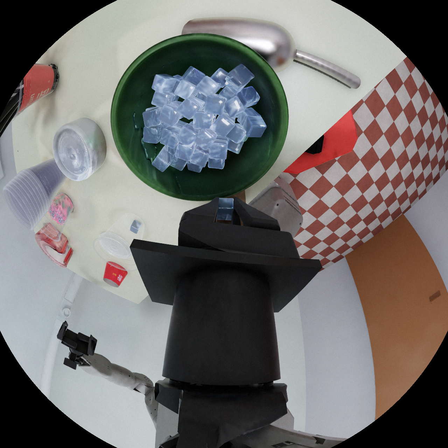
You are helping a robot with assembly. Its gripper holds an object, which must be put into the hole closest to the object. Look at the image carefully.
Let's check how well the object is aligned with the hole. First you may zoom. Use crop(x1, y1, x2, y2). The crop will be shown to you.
crop(180, 160, 280, 260)
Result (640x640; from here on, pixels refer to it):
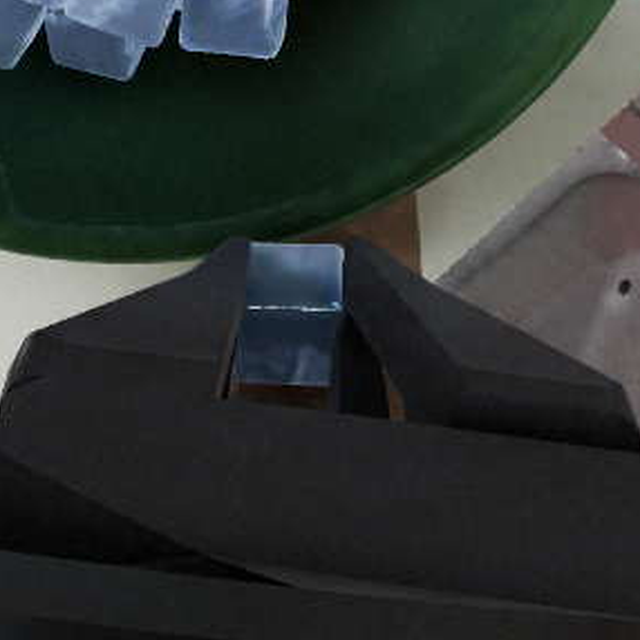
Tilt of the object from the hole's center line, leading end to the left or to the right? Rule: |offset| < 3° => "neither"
neither
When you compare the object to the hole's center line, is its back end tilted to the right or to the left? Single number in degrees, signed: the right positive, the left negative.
-2
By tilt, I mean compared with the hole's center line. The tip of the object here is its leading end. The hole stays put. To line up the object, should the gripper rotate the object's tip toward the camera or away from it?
Rotate the tip 4° toward the camera.
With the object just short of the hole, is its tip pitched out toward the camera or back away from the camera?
Back away from the camera
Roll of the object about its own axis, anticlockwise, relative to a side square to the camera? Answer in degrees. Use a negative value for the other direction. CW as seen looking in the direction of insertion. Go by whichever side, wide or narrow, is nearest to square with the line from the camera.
-2
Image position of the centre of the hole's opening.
(289, 359)
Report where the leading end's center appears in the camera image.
(290, 351)
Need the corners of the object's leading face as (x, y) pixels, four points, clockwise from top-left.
(240, 314), (343, 317), (342, 391), (233, 387)
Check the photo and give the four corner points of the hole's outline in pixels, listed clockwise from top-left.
(238, 321), (346, 327), (345, 400), (228, 393)
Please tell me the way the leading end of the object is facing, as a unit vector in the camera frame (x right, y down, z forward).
[0.00, 0.66, 0.75]
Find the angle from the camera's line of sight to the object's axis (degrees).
45
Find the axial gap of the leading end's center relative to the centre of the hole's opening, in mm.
2.0
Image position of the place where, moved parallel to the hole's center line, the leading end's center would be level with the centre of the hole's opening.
(289, 360)
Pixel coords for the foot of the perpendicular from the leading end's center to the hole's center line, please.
(290, 350)
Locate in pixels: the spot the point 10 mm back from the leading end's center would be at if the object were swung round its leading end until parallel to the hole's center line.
(292, 306)
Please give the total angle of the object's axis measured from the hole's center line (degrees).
5
